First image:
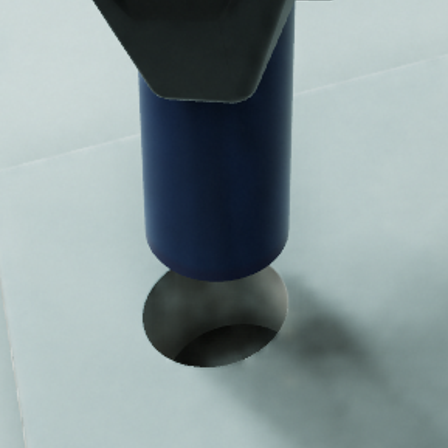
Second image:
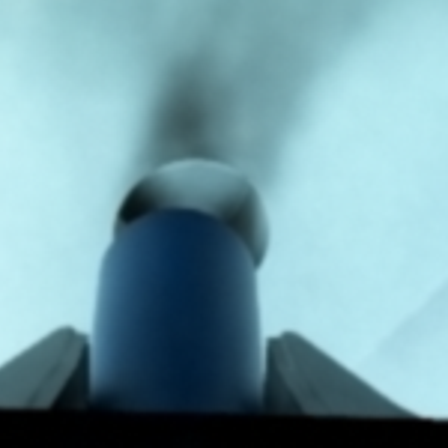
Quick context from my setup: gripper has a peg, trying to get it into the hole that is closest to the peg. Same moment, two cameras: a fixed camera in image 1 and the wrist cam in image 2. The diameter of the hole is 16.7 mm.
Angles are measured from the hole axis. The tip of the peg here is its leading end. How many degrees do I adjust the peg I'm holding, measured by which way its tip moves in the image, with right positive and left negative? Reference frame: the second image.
-5°
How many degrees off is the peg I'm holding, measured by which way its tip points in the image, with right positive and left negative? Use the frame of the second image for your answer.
5°
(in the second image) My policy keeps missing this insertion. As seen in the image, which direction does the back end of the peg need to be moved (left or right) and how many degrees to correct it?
Right, 5 degrees
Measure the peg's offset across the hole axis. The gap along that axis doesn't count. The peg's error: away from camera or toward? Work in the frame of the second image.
Toward the camera.
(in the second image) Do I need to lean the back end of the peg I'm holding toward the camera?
No.
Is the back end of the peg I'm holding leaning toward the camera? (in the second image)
Yes.
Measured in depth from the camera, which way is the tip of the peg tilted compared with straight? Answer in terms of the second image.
Away from the camera
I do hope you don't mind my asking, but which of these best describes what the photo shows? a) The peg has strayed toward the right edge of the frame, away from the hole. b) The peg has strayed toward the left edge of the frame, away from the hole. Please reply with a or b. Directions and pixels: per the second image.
b
